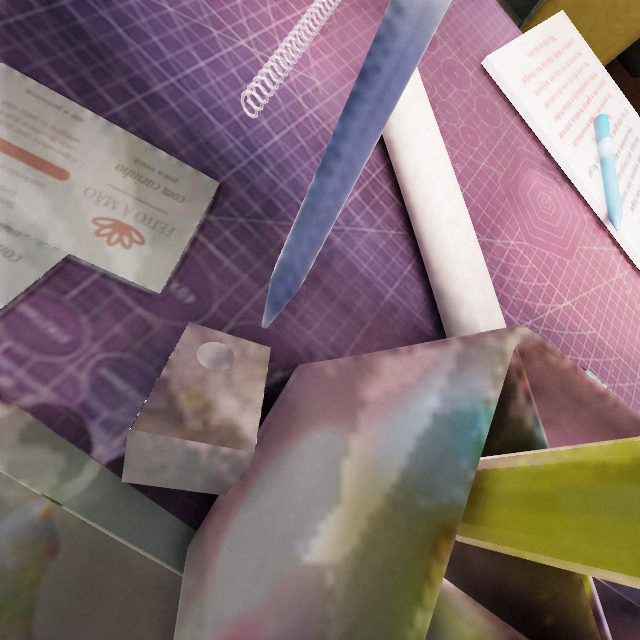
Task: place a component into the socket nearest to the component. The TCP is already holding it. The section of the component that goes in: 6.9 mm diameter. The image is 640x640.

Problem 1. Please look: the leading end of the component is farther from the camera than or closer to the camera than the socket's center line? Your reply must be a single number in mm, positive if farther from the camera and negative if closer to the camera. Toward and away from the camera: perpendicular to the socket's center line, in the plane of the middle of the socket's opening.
-0.5
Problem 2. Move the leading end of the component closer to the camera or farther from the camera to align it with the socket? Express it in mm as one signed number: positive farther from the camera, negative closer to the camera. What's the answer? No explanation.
+0.5
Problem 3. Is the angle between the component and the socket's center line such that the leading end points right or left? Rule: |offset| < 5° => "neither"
neither
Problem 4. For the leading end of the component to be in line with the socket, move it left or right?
Left
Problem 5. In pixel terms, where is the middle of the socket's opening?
[216, 355]
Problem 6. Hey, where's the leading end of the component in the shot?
[264, 326]
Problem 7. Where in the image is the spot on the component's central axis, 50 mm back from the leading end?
[373, 99]
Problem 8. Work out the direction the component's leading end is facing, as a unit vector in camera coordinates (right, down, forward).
[-0.44, 0.70, 0.56]
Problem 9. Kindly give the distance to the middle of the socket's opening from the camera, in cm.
8.2 cm
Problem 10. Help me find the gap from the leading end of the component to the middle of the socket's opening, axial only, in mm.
17.1 mm
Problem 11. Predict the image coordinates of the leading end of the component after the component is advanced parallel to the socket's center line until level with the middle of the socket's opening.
[244, 367]
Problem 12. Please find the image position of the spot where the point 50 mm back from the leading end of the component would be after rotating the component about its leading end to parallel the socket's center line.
[374, 100]
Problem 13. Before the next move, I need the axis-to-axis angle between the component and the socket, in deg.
1°
